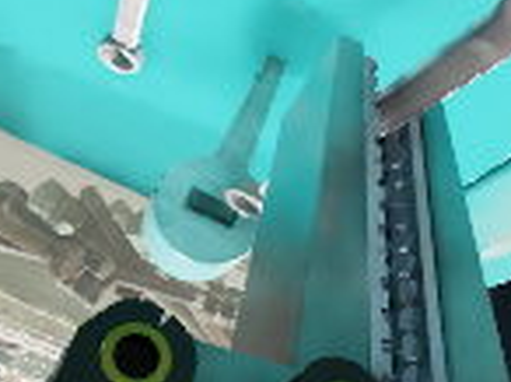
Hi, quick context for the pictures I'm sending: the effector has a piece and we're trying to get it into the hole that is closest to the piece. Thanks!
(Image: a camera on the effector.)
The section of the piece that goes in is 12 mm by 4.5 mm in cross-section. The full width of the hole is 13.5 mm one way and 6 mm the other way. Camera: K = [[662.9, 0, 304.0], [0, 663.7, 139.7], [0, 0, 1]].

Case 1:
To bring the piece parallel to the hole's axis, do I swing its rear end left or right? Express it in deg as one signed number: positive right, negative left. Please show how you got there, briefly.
Leading end at (240, 204)
50 mm back along its center line: (328, 141)
If it were straight, that would be at (311, 123)
The difference has a component of 17.7 px right
At about 5.05 px/mm, that's 17.7 / 5.05 = 3.5 mm
Its rear end leans asin(3.5 / 50) = 4° that way, so its leading end points left
So: -4

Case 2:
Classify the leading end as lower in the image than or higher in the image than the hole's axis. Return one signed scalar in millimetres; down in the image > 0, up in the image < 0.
-1.4

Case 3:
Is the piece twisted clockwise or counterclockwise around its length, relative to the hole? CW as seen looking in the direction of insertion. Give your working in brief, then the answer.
Across its leading end, its midline runs from (227, 194) to (252, 213)
Matched to the hole, that would run from (226, 197) to (254, 211)
So it's rolled about 11° clockwise
So: Clockwise

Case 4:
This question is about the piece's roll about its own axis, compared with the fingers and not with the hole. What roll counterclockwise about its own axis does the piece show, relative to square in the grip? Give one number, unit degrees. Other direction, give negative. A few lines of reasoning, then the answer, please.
Across its leading end, its midline runs from (227, 194) to (252, 213)
Square in the fingers, that would run from (225, 198) to (254, 209)
So it's rolled about 18° clockwise
So: -18

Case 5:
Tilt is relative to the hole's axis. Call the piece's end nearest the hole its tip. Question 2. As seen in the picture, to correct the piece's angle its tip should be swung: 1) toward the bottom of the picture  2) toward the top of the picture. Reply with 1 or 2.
1

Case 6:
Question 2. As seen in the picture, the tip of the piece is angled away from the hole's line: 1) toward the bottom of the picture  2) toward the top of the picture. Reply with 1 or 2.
2

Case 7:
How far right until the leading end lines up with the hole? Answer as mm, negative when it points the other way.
-6.9

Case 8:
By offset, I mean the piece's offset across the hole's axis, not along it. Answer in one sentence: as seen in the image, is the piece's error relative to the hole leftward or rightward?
Its error is rightward.
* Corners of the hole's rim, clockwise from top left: (191, 185), (240, 208), (231, 230), (181, 206)
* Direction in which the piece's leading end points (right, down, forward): [-0.41, 0.32, 0.85]
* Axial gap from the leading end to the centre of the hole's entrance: 1.3 mm
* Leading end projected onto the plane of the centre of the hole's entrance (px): (238, 205)
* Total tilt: 5°
